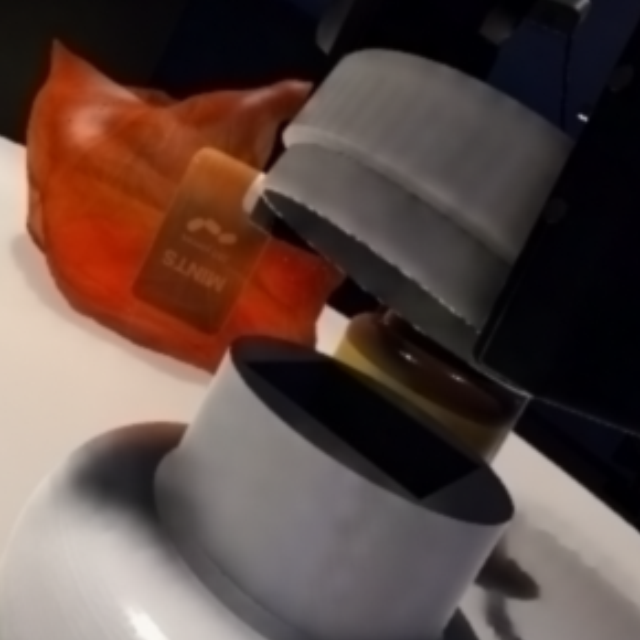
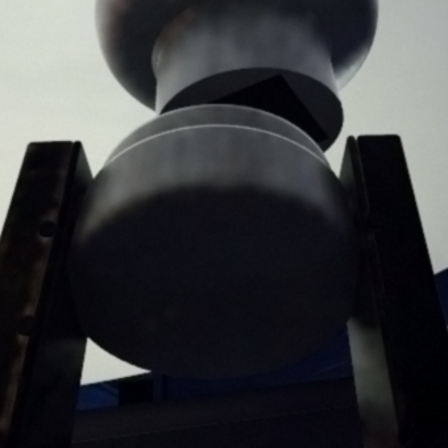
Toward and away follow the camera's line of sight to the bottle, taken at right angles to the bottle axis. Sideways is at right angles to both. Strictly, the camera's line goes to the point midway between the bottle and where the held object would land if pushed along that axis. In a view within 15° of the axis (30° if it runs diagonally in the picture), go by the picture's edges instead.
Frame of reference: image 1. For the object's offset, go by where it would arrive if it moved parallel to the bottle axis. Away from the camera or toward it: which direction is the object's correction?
Toward the camera.

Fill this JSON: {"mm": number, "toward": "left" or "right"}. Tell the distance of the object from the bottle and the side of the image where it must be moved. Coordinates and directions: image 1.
{"mm": 4, "toward": "right"}

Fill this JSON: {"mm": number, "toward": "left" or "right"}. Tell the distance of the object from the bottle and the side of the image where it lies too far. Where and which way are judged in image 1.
{"mm": 4, "toward": "left"}

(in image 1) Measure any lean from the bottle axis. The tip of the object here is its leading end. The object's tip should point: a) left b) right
b

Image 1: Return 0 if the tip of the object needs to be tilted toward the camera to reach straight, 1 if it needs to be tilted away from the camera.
1

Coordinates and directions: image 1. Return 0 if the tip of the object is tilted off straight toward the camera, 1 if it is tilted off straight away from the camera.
0

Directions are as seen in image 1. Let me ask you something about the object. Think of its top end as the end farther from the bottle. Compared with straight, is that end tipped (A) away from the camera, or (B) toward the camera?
A
